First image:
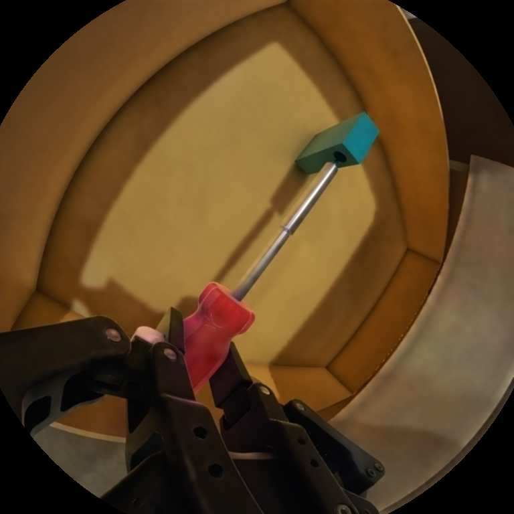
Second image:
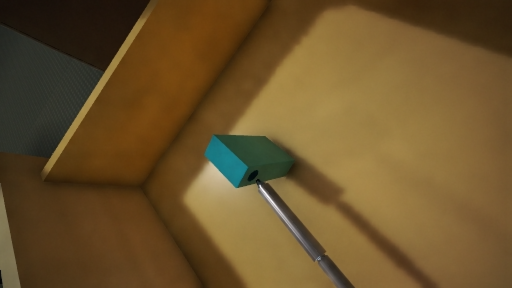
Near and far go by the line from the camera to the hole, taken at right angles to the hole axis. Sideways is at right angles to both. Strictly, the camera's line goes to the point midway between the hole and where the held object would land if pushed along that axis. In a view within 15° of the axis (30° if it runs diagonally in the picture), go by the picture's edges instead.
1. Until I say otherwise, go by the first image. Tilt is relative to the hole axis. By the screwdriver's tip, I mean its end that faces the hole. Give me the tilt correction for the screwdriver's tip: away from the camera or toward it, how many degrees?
Toward the camera, 7°

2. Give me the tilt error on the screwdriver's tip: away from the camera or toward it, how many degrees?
Away from the camera, 7°

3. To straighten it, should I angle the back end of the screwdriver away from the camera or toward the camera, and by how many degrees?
Away from the camera, 7 degrees
